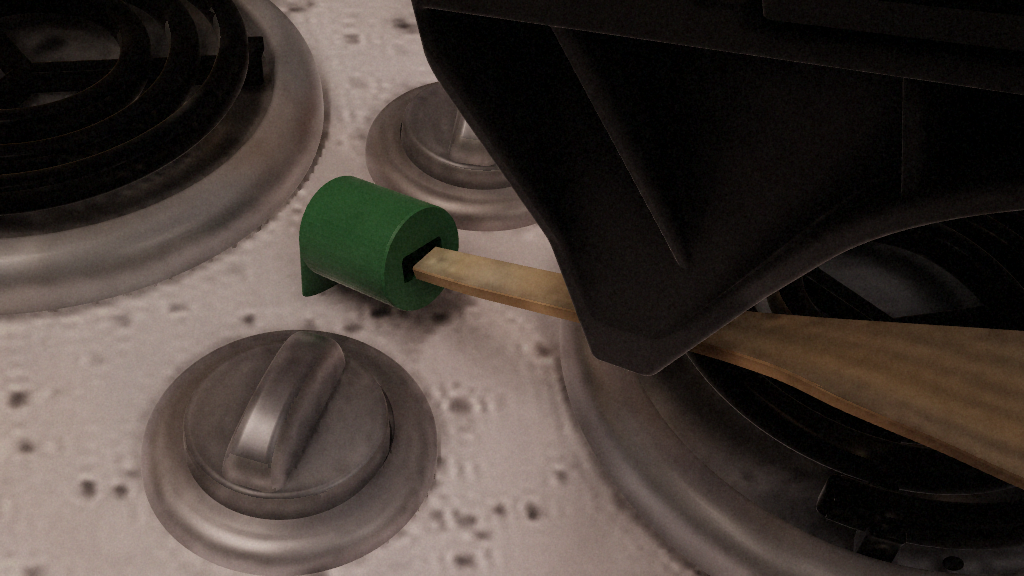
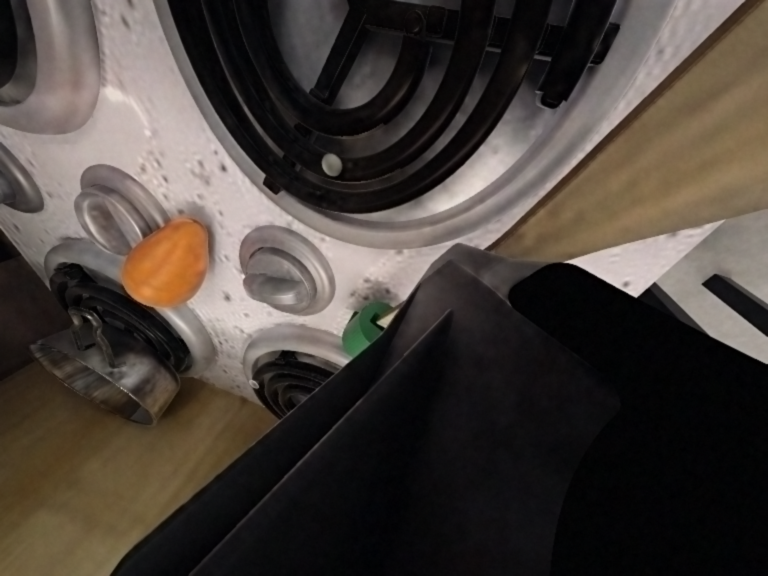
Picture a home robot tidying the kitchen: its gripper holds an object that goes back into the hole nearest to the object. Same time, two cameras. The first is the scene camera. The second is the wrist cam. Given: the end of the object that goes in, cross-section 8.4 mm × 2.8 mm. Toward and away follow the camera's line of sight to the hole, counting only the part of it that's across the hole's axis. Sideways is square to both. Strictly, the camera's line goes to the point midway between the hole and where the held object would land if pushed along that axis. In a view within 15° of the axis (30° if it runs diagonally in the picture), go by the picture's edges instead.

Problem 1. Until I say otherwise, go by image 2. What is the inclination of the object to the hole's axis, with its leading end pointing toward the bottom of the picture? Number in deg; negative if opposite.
-3.4
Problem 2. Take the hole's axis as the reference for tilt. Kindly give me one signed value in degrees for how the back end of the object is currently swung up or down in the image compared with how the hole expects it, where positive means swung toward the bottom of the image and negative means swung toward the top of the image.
+3.4°
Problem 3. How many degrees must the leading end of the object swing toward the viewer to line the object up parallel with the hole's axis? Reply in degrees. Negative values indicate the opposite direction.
7.8
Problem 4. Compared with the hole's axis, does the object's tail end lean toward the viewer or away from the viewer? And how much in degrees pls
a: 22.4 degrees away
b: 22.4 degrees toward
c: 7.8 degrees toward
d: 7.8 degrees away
c
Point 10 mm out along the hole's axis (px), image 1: (460, 274)
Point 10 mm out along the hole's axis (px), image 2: (392, 316)
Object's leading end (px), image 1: (426, 262)
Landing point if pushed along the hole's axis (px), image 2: (383, 325)
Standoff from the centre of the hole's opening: 1.4 mm
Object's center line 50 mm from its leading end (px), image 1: (634, 311)
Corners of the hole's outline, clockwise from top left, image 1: (401, 259), (440, 234), (443, 259), (404, 284)
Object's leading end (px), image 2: (384, 324)
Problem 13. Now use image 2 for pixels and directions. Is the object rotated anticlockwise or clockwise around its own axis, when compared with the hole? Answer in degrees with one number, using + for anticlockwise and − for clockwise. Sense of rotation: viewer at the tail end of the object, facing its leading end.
10.2
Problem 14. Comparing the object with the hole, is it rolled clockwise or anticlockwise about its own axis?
Anticlockwise
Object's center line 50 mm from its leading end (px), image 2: (455, 286)
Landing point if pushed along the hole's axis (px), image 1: (421, 260)
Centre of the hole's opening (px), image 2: (382, 324)
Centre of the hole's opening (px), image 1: (422, 259)
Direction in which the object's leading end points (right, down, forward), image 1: [-0.75, -0.18, 0.64]
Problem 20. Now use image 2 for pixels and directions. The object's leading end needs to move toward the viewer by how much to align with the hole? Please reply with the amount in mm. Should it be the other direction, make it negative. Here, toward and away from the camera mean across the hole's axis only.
0.1
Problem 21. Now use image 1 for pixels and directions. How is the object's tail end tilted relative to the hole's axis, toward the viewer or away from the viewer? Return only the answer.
Toward
